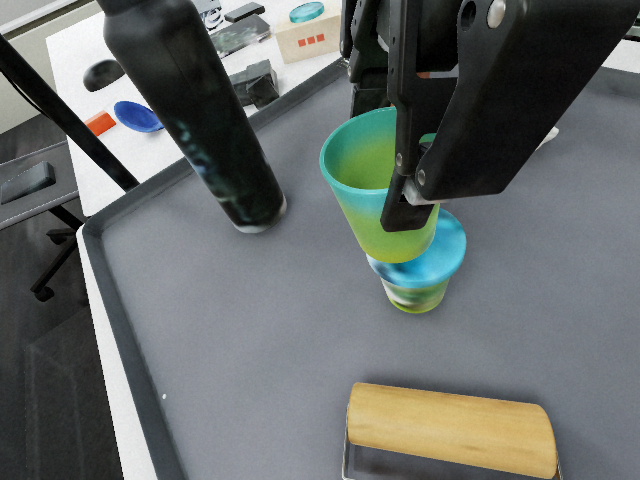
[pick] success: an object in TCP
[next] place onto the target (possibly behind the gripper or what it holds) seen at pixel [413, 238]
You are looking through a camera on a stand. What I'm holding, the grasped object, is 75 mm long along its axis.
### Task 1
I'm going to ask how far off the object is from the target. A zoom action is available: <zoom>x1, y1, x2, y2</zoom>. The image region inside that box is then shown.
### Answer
<zoom>290, 130, 530, 370</zoom>
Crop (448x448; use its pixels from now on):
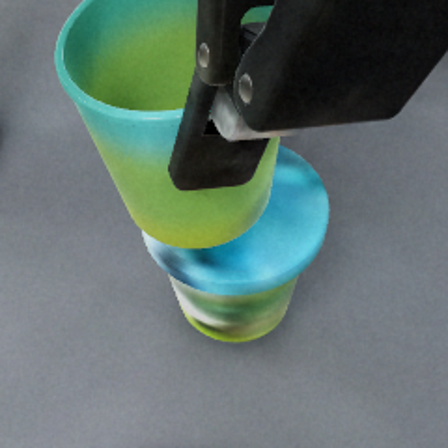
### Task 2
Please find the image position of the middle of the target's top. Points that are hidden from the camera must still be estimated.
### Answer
[229, 202]
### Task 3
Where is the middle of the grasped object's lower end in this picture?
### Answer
[196, 191]
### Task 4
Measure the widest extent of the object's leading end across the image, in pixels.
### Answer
141
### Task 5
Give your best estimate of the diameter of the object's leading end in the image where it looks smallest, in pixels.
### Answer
110
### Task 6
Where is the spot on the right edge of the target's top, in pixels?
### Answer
[328, 196]
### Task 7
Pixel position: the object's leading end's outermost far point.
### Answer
[194, 139]
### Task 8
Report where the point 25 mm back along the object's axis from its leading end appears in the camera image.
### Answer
[189, 147]
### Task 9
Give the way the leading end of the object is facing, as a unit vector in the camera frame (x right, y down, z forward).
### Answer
[0.27, 0.57, 0.77]
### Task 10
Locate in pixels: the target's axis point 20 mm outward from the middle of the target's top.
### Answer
[229, 169]
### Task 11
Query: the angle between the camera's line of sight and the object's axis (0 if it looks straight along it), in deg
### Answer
37
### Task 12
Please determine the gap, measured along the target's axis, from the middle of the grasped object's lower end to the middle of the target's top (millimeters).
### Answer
18.1
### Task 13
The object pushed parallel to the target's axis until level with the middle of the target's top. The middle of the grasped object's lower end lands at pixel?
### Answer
[199, 219]
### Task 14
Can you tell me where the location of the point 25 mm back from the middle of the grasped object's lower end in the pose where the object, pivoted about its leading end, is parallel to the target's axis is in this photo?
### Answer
[192, 146]
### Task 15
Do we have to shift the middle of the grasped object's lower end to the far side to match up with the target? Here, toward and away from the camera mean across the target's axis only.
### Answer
Yes
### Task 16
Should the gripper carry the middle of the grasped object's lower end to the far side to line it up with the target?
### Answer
Yes
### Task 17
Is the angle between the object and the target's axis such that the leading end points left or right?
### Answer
Right
